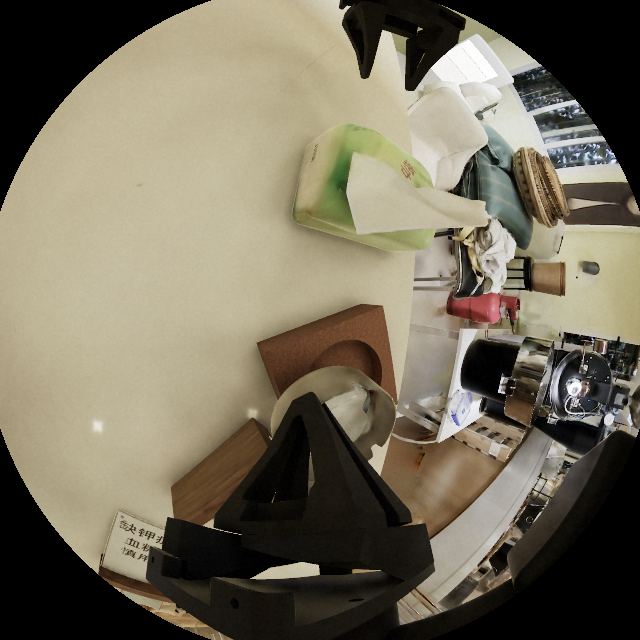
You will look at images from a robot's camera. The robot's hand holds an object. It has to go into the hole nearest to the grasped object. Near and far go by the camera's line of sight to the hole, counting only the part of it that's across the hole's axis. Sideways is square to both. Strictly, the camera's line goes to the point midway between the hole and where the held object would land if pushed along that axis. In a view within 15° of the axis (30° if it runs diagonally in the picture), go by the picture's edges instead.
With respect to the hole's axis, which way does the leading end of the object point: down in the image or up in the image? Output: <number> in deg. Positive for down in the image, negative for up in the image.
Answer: -9
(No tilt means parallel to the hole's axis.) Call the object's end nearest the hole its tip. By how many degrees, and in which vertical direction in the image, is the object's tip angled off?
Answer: 9° up
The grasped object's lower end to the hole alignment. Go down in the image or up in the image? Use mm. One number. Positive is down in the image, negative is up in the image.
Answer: -28.2
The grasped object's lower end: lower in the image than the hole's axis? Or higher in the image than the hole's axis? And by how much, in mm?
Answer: 28.2 mm lower
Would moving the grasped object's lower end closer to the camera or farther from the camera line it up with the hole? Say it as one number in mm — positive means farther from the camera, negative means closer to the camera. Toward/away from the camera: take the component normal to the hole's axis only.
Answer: 20.6
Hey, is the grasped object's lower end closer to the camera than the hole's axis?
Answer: Yes
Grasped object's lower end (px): x=325, y=414
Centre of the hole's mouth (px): x=346, y=385
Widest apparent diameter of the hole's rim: 93 px
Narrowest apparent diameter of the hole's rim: 72 px
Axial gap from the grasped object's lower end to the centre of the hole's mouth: 28.0 mm
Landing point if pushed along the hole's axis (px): x=310, y=399
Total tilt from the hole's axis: 10 degrees
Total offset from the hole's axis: 34.9 mm
